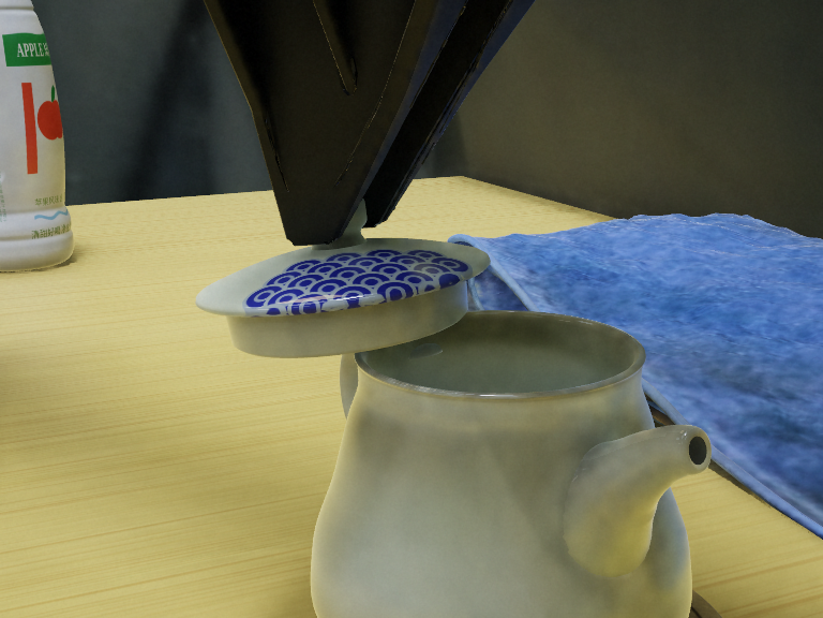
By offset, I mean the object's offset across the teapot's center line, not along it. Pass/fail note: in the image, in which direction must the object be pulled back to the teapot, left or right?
Right

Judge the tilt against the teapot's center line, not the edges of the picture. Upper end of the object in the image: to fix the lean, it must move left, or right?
right

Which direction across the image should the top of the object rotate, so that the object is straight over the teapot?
Right

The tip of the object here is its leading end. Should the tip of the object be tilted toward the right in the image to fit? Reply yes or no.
no

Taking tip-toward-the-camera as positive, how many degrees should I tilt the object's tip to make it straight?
-3.3 degrees

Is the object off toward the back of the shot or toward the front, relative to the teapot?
Toward the back
